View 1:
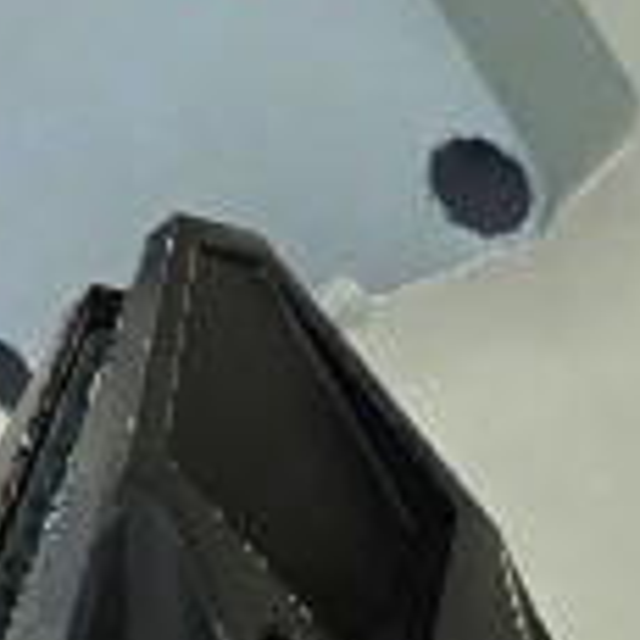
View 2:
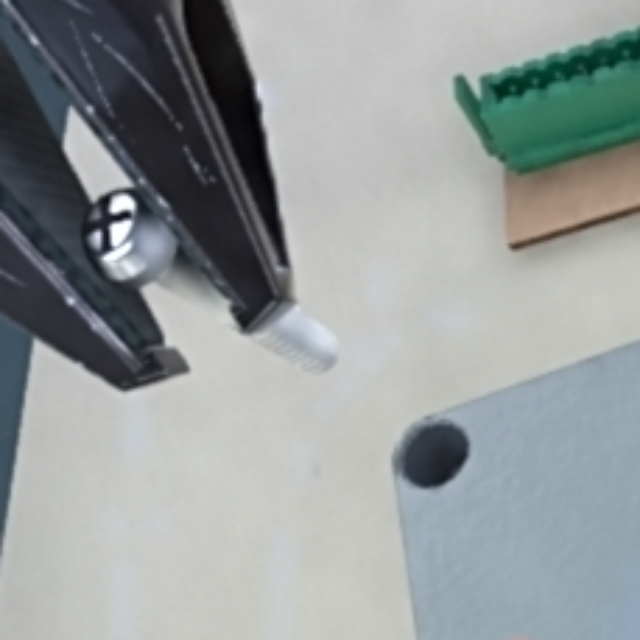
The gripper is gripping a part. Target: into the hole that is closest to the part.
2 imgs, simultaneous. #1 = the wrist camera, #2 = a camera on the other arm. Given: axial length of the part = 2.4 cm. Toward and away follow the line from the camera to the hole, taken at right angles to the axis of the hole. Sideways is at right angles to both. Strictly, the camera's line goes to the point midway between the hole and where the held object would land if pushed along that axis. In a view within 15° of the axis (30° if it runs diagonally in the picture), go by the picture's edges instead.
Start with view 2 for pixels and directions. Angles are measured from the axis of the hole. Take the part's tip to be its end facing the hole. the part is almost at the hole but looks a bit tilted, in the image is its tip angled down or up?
its tip is angled up.
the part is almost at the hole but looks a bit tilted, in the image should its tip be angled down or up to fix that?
its tip should be angled down.
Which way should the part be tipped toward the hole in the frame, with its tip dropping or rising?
dropping
